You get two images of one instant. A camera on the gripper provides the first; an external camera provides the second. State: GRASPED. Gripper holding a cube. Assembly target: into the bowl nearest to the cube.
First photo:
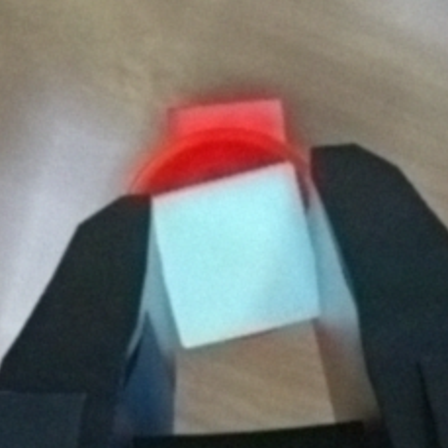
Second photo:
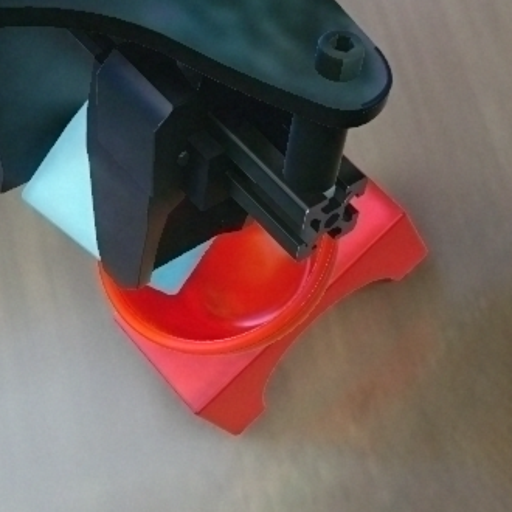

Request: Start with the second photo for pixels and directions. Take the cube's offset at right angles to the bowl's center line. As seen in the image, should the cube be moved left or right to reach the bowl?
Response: Right
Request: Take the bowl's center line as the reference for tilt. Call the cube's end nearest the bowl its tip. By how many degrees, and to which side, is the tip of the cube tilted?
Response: 5° to the right
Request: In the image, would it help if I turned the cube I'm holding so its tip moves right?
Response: No
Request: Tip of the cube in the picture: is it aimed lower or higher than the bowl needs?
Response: higher
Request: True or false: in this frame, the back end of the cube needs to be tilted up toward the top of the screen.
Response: True
